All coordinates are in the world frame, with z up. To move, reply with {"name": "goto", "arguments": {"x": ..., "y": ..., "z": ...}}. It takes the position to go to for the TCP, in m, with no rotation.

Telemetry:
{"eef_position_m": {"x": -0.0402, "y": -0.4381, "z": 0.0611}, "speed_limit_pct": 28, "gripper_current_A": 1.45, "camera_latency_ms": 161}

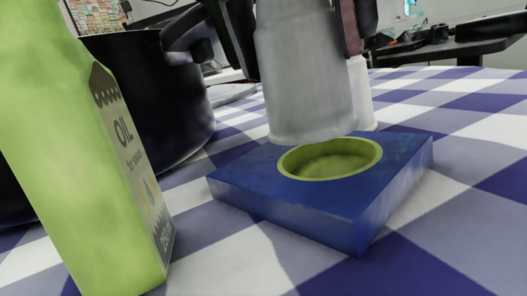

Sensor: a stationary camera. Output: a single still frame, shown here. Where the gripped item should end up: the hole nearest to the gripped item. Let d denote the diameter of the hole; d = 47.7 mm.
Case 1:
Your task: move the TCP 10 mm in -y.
{"name": "goto", "arguments": {"x": -0.0402, "y": -0.4481, "z": 0.0611}}
